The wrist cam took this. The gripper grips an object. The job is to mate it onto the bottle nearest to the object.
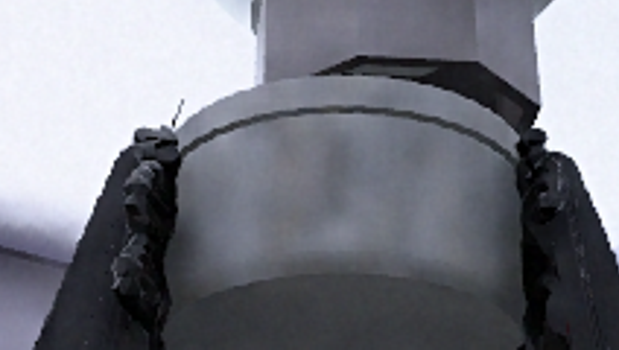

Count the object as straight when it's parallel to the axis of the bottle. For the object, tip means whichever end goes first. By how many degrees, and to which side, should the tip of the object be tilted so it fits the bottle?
2° to the left
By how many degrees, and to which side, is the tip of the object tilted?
2° to the right
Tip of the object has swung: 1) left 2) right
2
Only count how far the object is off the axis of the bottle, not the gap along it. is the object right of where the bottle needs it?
no
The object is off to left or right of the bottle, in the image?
Left
